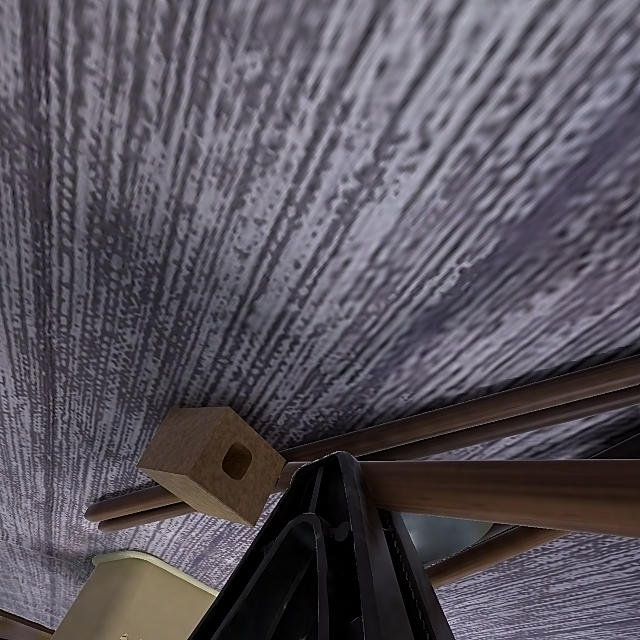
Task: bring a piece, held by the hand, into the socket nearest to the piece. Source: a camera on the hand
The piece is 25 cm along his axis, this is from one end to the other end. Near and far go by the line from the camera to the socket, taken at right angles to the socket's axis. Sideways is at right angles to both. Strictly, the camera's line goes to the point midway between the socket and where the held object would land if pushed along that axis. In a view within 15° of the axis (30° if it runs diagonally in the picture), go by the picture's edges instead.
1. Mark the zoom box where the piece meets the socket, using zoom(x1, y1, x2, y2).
zoom(190, 410, 350, 570)
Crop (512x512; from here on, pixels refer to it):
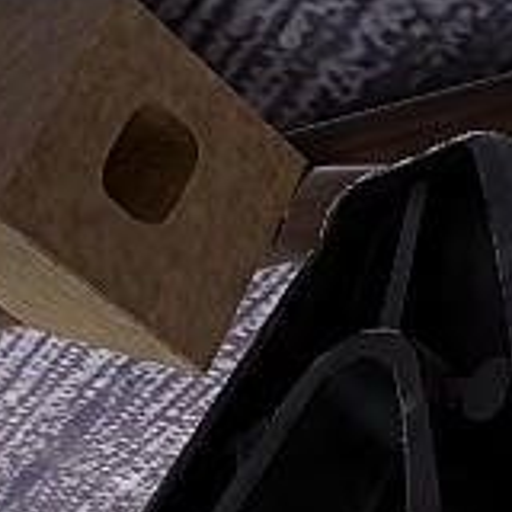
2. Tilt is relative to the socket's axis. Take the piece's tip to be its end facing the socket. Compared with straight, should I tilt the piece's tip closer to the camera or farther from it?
Closer to the camera.
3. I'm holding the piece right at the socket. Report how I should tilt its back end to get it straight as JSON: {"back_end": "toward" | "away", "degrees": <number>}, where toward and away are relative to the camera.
{"back_end": "away", "degrees": 9}
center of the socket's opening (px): (151, 163)
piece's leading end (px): (321, 226)
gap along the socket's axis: 20.9 mm
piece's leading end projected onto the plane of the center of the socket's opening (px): (142, 201)
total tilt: 9°
